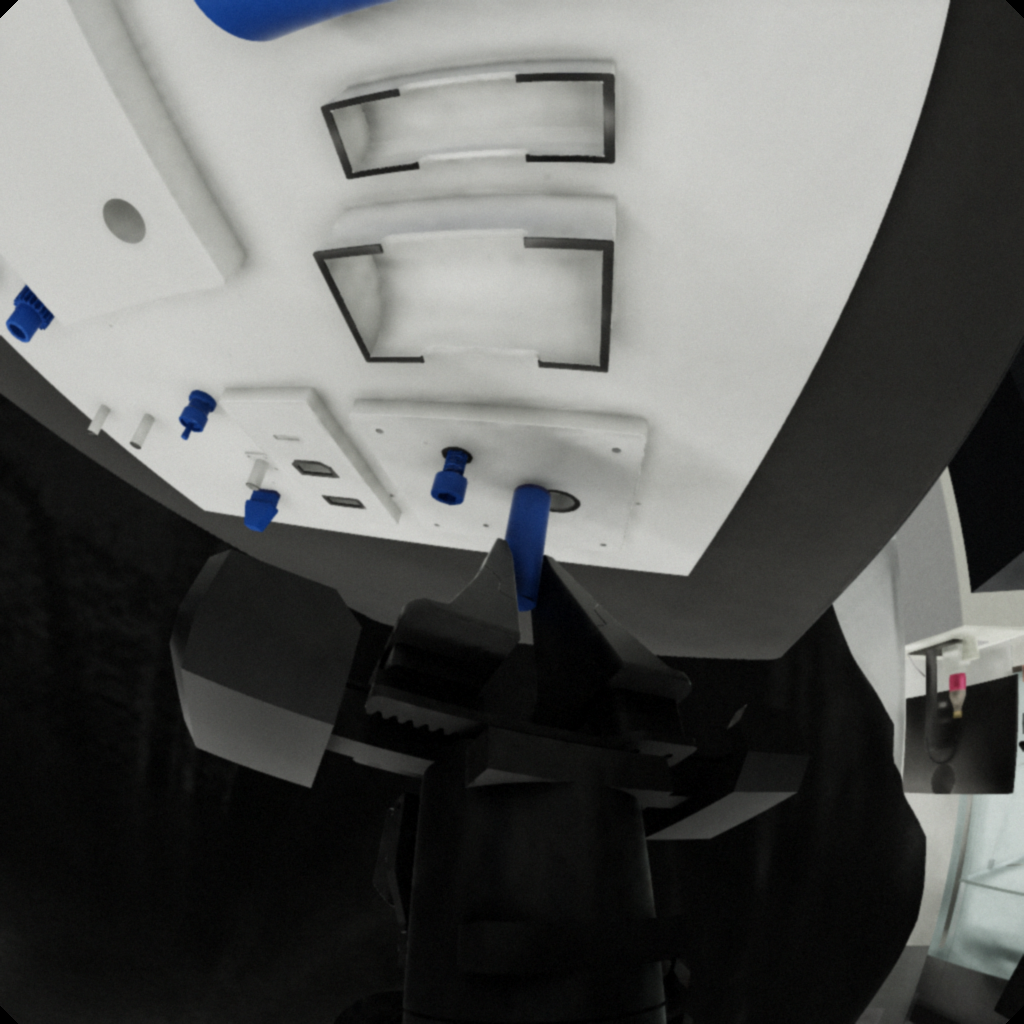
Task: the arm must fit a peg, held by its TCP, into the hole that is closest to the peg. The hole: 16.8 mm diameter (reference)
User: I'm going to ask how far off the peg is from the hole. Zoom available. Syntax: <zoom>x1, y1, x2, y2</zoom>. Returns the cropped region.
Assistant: <zoom>460, 440, 660, 640</zoom>
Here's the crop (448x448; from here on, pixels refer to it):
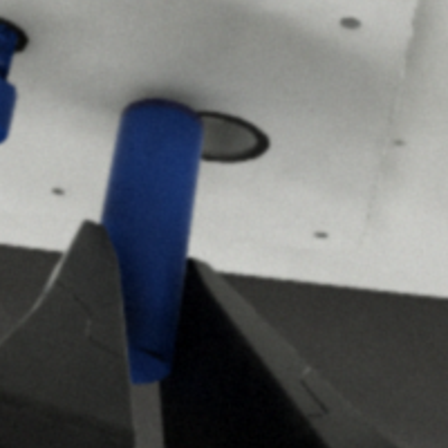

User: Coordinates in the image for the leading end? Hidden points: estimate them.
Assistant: (162, 122)

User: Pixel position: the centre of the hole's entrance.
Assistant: (213, 137)

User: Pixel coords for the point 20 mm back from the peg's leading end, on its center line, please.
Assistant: (147, 212)

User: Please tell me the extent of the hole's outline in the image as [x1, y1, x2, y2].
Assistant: [169, 117, 256, 157]

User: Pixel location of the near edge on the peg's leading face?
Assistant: (165, 96)

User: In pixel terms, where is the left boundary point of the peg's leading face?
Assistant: (119, 115)

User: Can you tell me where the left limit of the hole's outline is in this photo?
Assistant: (169, 130)

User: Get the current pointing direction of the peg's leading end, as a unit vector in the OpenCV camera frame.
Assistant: [0.16, -0.82, 0.55]

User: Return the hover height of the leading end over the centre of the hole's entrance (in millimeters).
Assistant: 2.3 mm

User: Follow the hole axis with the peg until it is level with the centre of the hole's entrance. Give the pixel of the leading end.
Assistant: (164, 111)

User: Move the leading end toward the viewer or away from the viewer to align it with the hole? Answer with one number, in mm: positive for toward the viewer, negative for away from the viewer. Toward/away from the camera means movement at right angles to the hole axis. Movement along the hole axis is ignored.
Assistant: -7.8

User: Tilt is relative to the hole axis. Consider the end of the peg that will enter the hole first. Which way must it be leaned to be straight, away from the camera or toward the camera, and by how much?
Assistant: Toward the camera, 9°

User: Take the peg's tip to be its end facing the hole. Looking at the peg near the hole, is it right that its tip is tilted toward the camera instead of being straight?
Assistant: No

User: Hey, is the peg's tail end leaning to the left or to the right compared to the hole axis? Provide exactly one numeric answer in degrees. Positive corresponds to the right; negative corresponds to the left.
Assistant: 1

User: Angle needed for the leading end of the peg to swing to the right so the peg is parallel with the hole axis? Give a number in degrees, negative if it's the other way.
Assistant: 1
